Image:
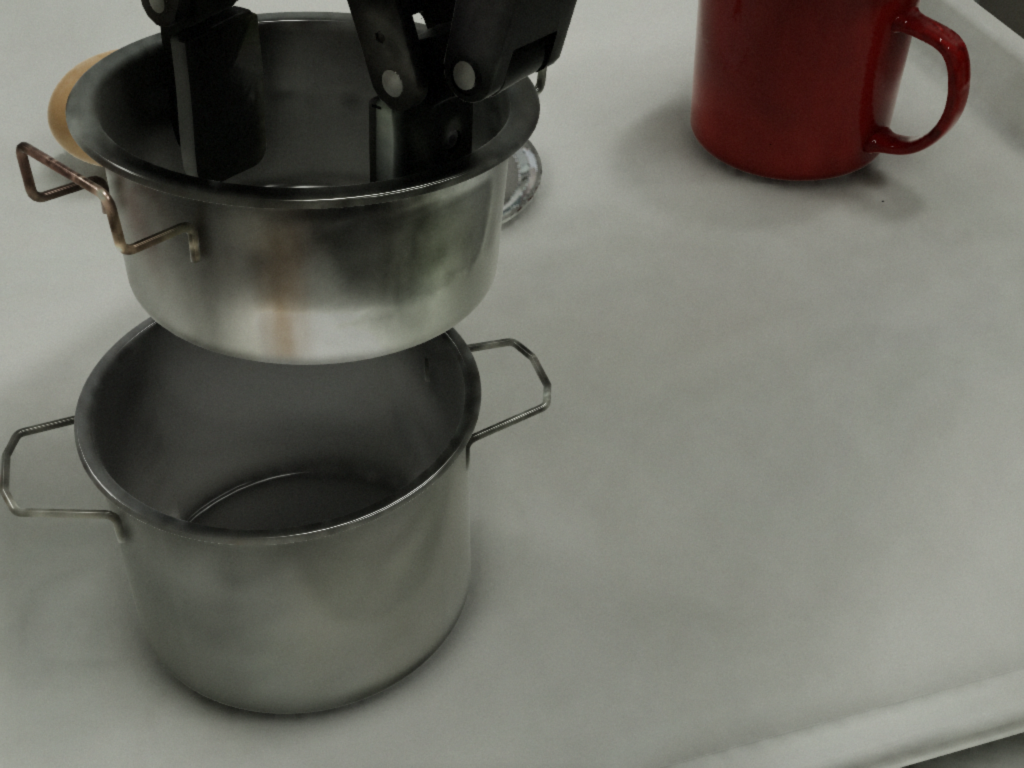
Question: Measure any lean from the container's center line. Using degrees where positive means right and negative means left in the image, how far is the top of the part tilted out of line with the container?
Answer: 3°
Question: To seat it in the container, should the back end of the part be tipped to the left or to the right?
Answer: left
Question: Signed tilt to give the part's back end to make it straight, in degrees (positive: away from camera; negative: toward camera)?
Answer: -5°
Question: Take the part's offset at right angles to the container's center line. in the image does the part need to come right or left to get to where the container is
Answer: left
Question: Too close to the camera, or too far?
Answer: Too far.
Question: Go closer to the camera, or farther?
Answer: Closer.
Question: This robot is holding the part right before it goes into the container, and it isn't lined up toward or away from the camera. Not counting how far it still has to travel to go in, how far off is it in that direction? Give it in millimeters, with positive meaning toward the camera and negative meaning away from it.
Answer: -13.6 mm
